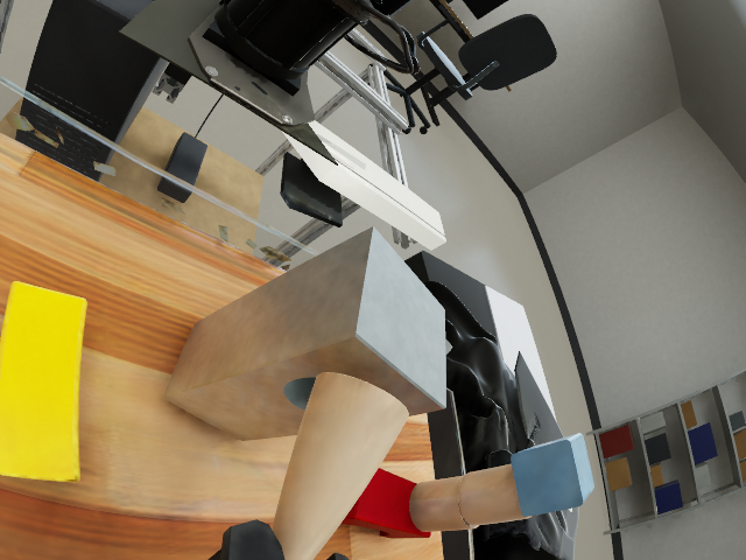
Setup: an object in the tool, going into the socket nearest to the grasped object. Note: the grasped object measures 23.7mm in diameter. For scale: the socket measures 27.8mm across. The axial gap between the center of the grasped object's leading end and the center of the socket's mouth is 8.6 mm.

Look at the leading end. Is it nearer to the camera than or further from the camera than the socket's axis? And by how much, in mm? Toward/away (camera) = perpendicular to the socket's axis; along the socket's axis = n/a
Nearer, 23 mm
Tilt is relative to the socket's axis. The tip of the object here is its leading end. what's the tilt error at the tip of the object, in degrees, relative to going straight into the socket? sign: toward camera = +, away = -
+8°
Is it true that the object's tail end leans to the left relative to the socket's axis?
Yes
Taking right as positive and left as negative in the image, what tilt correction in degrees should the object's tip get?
-15°
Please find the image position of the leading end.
(361, 398)
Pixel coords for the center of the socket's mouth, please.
(329, 400)
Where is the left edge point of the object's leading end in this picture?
(316, 378)
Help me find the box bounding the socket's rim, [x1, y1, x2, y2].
[283, 377, 375, 418]
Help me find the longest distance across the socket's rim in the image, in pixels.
92 px
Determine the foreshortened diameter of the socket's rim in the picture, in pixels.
38 px
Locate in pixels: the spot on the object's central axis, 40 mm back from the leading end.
(289, 553)
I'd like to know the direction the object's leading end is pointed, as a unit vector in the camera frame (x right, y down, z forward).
[0.37, -0.73, 0.57]
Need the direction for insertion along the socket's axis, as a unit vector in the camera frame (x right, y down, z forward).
[0.10, -0.72, 0.69]
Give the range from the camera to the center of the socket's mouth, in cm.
11.5 cm
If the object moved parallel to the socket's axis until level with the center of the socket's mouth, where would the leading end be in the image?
(365, 367)
